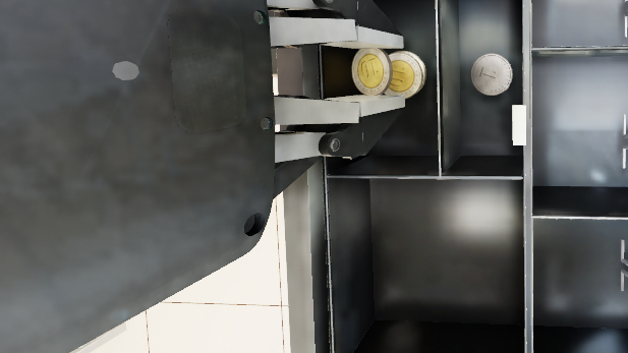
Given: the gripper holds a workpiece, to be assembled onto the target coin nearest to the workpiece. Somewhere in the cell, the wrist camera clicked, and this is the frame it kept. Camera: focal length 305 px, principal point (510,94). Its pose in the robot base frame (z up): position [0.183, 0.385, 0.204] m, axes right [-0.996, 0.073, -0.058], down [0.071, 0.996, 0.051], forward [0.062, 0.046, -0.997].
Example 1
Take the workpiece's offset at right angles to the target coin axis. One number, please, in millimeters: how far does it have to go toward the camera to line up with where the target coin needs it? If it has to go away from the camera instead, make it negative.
+8.9 mm
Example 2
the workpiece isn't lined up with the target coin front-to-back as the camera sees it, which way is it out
back, away from the camera
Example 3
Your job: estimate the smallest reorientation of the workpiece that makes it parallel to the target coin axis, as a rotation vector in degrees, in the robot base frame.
[0, -19, 0]
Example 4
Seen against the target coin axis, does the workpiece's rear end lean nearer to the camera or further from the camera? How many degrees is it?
further, 18.7°
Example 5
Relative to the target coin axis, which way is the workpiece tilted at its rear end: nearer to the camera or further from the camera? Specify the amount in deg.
further, 18.7°
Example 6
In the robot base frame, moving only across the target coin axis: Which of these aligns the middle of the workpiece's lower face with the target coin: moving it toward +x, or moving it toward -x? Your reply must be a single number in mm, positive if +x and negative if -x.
-8.6
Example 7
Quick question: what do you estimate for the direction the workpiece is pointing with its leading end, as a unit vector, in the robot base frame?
[-0.32, 0.00, -0.95]
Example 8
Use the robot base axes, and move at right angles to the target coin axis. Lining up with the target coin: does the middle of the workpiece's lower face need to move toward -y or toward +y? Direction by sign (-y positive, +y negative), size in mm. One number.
-3.2
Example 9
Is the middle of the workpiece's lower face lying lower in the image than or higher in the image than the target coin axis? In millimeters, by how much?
higher, 2.2 mm
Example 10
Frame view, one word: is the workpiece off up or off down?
up
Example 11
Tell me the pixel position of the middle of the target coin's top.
(398,76)
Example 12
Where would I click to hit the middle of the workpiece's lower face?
(373,71)
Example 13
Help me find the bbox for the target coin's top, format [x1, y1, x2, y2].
[376, 52, 422, 99]
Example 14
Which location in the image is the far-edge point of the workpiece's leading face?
(354,70)
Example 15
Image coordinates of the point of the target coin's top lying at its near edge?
(422,77)
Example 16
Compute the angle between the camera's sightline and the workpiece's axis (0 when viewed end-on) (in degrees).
46.4°
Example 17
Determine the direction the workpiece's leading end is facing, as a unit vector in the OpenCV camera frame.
[0.38, -0.07, 0.92]
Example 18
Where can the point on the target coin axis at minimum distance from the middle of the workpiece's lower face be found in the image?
(389,75)
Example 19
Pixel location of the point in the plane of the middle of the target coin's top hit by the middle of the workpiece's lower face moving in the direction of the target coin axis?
(383,71)
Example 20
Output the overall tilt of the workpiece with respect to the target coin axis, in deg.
18.8°
